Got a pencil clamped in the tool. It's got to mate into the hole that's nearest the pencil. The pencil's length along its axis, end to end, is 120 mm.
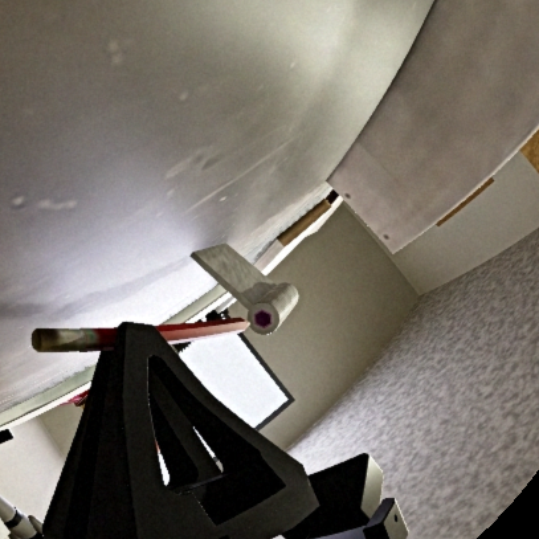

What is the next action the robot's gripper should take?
Swing the pencil's back end 11° right and 12° down in the image, pivoting on its leading end. Shift the pencil 1.2 mm right and 4.2 mm down in the image. Then slide it straight in.
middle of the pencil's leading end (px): [249, 323]
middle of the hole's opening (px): [262, 319]
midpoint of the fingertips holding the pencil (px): [129, 329]
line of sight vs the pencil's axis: 31°
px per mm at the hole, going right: 1.6
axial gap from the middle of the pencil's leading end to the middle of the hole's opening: 19.8 mm
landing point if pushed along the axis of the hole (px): [261, 312]
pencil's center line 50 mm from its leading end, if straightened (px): [206, 360]
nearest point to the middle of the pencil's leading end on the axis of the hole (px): [251, 330]
